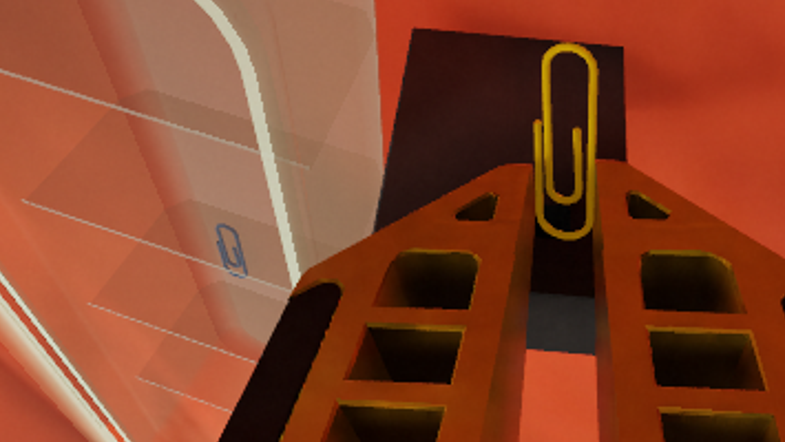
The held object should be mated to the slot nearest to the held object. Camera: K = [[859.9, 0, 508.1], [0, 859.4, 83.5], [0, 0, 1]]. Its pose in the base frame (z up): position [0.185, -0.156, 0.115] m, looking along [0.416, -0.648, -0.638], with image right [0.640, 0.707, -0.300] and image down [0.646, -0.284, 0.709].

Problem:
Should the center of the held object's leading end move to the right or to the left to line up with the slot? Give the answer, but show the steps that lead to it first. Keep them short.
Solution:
Leading end at (564, 238), slot at (527, 219)
Gap along the axis ≈ 5.6 mm
Pushed straight in, it lands at (560, 256)
Its miss has a component of 39.1 px to the right
Scale that way ≈ 6.2 px/mm
Offset = 39.1 / 6.2 = 6.3 mm
=> left
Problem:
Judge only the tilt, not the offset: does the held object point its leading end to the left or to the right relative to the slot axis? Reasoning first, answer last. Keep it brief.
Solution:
Leading end at (564, 238)
30 mm back along its center line: (562, 74)
If it were straight, that would be at (590, 117)
The difference has a component of 34.7 px to the left
At about 7.61 px/mm, that's 34.7 / 7.61 = 4.6 mm
Its back end leans asin(4.6 / 30) = 9° that way, so its leading end points to the right
=> right
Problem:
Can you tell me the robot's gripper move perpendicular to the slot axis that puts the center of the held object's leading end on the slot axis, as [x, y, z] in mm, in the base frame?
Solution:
[-5.0, -4.8, -4.9]
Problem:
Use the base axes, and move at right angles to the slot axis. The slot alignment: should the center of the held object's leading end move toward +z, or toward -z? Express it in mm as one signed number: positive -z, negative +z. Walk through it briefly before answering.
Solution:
Move to the right ≈ -6.3 mm, along [0.71, 0.69, -0.12]
Move away from the viewer ≈ 5.7 mm, along [-0.09, -0.09, -0.99]
z: -6.3 × -0.12 + 5.7 × -0.99 = -4.9 mm
=> 4.9
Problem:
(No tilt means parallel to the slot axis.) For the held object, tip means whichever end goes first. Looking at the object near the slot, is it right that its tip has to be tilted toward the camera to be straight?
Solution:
No
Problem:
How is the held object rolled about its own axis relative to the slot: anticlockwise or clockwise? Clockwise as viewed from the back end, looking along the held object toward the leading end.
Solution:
clockwise
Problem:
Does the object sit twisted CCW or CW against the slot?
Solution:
It sits twisted 11° CW.
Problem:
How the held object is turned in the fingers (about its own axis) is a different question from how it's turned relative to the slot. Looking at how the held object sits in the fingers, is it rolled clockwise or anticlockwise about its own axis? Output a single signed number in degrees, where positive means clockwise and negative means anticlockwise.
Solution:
10
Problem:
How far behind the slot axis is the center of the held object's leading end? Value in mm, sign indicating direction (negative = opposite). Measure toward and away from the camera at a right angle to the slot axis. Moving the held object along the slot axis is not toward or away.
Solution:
-5.7
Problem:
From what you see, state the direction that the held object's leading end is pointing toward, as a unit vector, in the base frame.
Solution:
[0.80, -0.56, 0.24]
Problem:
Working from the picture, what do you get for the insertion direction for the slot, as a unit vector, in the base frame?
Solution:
[0.70, -0.72, 0.00]
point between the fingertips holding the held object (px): (566, 187)
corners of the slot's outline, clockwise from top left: (485, 198), (571, 206), (571, 240), (482, 232)
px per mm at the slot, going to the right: 6.1
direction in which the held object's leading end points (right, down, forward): [0.04, 0.84, 0.54]
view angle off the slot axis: 32 degrees
